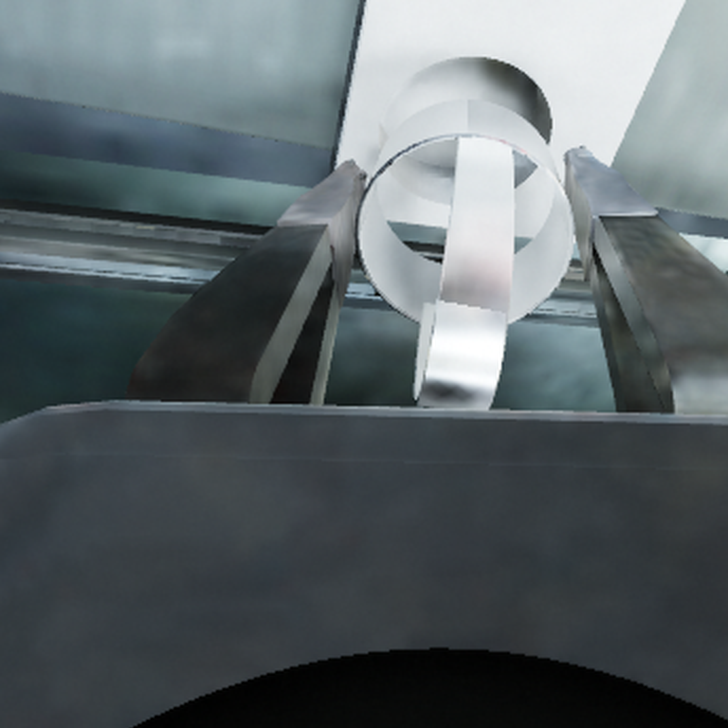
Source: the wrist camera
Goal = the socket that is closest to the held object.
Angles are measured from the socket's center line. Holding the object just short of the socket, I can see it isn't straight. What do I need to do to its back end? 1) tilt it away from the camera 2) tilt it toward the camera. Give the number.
1
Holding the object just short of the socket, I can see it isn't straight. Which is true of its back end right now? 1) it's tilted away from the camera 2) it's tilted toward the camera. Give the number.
2
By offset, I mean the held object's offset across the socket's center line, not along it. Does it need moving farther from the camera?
Yes.
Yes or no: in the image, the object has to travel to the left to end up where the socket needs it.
No
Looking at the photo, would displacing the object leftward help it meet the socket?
No
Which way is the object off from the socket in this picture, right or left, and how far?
Left, 3.6 mm
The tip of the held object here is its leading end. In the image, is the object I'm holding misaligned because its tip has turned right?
Yes
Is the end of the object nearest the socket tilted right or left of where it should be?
right
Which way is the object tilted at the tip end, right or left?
Right
